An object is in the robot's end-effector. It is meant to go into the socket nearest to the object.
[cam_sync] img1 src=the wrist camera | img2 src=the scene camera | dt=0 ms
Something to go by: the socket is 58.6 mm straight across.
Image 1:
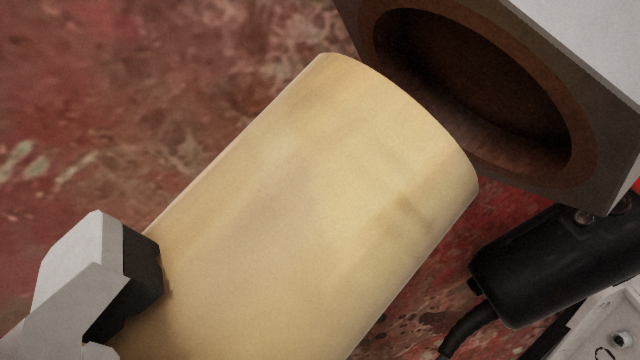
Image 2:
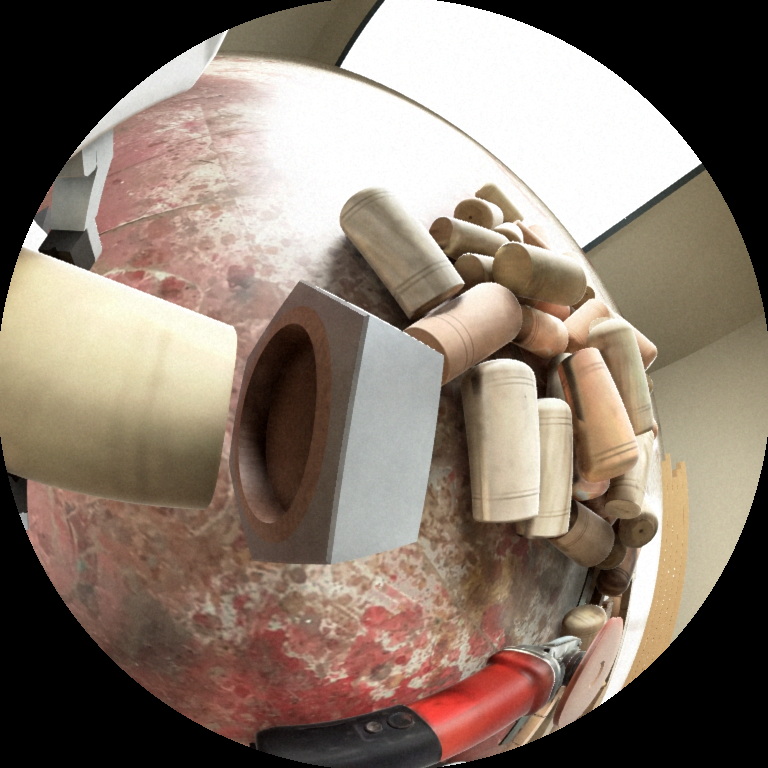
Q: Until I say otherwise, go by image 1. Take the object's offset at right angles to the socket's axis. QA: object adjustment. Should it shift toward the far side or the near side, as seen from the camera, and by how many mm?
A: Near side, 7.7 mm
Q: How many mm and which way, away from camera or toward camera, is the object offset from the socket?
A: 7.7 mm away from the camera.
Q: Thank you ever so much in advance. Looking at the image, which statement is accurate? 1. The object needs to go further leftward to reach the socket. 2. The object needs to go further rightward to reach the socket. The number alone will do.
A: 2
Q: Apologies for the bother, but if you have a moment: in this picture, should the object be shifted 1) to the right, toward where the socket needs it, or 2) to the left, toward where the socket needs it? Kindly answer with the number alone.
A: 1
